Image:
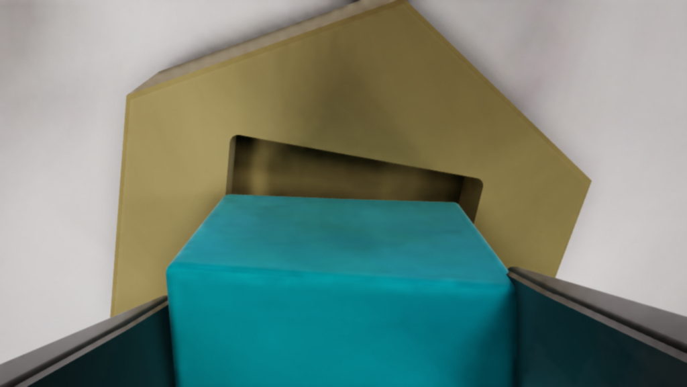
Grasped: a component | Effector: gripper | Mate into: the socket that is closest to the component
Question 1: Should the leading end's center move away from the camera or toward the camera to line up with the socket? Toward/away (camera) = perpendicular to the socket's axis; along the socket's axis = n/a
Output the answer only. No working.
Toward
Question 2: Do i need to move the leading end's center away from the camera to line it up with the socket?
No
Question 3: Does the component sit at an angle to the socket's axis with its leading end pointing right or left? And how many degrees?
Right, 0.3°
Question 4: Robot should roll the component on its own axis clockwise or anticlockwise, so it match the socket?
clockwise
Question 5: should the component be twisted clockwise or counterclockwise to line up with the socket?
clockwise
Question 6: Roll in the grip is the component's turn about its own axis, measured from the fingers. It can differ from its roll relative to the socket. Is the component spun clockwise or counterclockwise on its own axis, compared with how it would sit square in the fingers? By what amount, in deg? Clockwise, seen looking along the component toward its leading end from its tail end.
Clockwise, 7.6°
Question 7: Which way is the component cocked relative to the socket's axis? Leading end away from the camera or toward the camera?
Away
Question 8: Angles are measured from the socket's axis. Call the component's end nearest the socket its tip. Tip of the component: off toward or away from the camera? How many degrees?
Away, 7.2°
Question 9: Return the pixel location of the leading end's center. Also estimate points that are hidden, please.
[342, 295]
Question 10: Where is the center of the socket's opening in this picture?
[343, 262]
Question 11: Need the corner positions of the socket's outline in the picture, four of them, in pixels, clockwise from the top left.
[232, 133], [494, 180], [435, 369], [204, 338]
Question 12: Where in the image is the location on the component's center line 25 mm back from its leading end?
[348, 364]
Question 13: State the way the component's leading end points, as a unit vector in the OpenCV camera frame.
[-0.04, -0.25, 0.97]
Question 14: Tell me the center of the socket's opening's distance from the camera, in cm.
11.7 cm
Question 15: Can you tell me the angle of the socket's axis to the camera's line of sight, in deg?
28.4°
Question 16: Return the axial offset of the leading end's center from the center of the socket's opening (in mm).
5 mm
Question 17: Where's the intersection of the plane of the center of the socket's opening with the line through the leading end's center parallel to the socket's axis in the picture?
[340, 283]
